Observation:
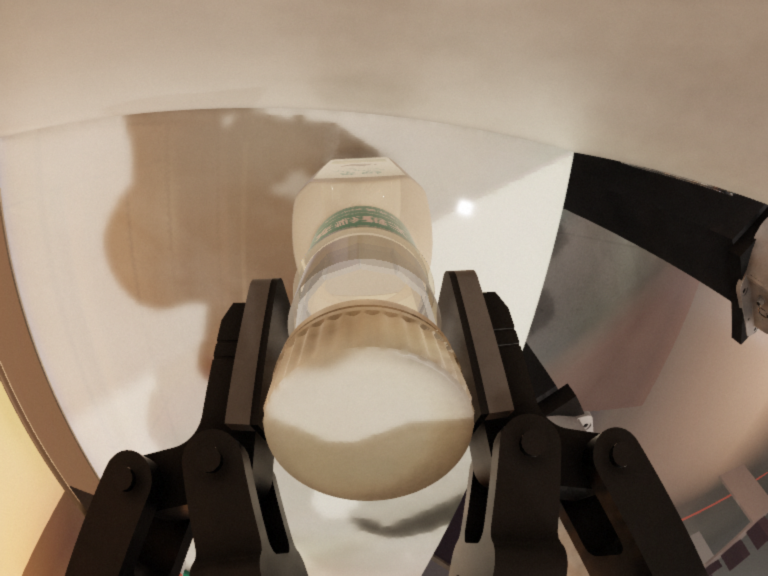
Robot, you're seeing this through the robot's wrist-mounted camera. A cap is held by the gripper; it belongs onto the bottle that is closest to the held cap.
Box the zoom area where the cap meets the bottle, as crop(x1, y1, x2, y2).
crop(230, 190, 520, 480)
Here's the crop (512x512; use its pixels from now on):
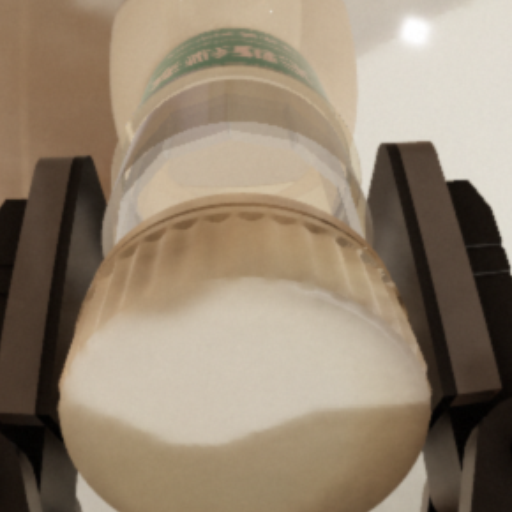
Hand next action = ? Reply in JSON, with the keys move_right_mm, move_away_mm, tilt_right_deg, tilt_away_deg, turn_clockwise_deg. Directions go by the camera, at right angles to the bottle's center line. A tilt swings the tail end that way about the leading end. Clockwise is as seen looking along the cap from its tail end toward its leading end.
{"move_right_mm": -0.2, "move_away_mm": -5.9, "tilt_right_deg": 0, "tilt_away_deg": 5, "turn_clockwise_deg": 0}
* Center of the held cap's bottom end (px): (243, 340)
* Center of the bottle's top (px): (238, 248)
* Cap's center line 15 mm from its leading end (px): (245, 416)
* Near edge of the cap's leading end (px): (237, 190)
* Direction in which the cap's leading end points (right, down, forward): [-0.06, -0.33, 0.94]
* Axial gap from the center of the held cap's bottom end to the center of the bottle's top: 13.4 mm
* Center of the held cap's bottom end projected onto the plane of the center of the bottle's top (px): (240, 282)
